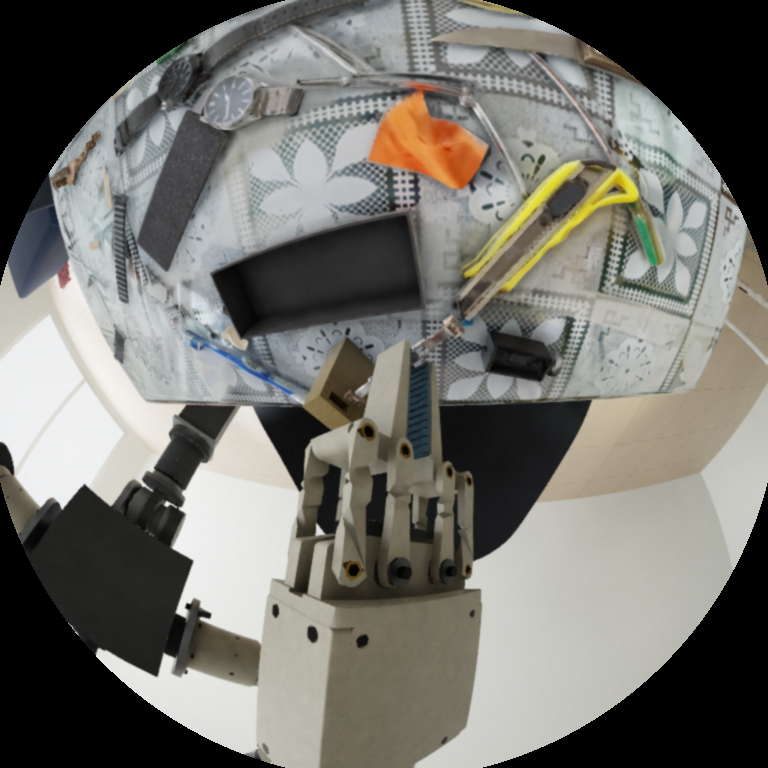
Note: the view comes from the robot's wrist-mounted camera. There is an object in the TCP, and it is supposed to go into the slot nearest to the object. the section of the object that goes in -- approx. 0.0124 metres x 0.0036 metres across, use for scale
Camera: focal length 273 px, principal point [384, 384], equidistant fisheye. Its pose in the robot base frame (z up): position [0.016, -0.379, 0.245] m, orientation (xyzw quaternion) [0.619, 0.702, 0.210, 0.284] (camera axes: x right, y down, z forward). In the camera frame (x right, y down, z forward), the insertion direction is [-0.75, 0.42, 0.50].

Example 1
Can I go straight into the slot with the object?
No. Swing the object's back end 5.2° toward the bottom of the picture and 3.1° toward the viewer, pivoting on its leading end. Twist it 12.9° clockwise, as seen from its back end. Move the object 3.2 mm toward the top of the picture and 1.8 mm away from the viewer. Then push it straight in.
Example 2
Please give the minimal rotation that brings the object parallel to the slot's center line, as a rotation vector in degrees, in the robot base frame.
[4, 4, -3]
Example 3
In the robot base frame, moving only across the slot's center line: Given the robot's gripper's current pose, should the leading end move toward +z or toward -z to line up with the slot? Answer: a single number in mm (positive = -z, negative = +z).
3.1
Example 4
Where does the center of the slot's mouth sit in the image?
[338, 402]
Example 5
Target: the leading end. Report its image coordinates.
[351, 400]
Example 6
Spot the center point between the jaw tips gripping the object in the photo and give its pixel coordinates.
[406, 364]
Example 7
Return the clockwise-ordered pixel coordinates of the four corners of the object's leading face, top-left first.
[344, 394], [358, 402], [358, 406], [344, 398]
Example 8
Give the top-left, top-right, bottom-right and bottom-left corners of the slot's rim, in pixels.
[331, 390], [348, 405], [346, 413], [328, 398]
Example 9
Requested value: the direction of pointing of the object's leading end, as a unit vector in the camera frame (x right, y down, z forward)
[-0.73, 0.51, 0.46]
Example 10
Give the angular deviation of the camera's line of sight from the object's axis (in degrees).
55.4
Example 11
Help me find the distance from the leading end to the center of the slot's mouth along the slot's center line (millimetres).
11.5
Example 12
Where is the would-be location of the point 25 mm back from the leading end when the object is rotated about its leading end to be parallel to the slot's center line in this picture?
[380, 383]
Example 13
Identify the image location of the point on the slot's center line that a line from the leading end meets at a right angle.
[350, 395]
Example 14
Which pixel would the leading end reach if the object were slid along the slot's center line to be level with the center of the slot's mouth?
[339, 407]
